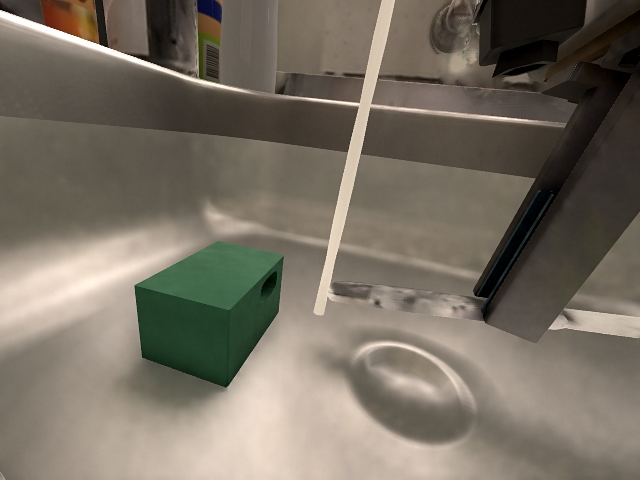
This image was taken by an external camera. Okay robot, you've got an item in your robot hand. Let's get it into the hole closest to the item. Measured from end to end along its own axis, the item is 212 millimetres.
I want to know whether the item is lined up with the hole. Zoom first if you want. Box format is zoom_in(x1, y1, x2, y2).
zoom_in(210, 100, 450, 340)
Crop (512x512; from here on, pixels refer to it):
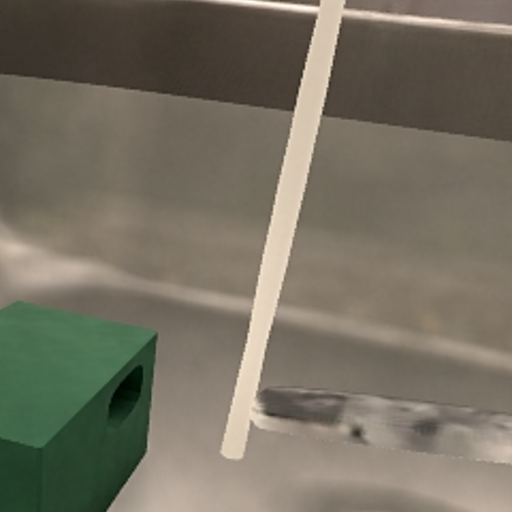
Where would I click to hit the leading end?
(255, 404)
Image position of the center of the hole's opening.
(126, 397)
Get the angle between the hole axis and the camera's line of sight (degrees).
72°
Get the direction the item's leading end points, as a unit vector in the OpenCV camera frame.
[-0.95, -0.07, 0.32]
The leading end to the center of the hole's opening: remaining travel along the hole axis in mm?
29.5 mm
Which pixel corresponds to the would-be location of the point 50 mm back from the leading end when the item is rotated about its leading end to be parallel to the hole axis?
(464, 452)
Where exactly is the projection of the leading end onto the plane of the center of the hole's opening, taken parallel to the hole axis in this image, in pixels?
(143, 378)
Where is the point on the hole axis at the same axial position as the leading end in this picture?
(245, 426)
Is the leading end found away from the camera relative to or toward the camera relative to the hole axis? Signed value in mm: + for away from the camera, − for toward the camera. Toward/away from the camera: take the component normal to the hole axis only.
9.7
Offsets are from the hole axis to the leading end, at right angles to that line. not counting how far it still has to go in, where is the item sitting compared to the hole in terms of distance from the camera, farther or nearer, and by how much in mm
farther, 9.7 mm
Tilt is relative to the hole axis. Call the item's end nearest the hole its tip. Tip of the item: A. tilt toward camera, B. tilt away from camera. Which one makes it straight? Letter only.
A
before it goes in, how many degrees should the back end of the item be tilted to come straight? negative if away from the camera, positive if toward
-10°
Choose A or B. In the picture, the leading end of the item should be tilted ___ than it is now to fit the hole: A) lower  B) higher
B
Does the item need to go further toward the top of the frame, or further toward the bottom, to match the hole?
Further toward the bottom
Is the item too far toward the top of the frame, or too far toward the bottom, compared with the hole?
Too far toward the top
